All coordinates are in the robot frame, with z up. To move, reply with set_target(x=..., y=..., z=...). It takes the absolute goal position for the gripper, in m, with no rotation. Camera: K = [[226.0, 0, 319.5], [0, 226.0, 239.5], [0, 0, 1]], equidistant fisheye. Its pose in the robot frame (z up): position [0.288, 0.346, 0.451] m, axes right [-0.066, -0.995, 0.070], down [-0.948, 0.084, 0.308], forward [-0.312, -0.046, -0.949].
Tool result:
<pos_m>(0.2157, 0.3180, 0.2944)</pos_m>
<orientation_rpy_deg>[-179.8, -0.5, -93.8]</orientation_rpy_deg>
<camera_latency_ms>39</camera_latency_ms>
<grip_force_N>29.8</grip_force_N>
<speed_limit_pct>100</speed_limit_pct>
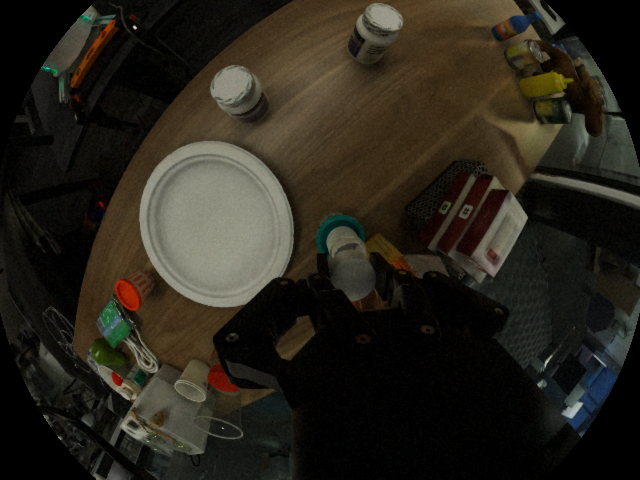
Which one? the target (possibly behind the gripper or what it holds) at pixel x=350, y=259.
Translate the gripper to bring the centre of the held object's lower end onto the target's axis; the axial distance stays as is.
set_target(x=0.2158, y=0.3127, z=0.2944)

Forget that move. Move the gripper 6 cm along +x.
set_target(x=0.2757, y=0.3180, z=0.2944)
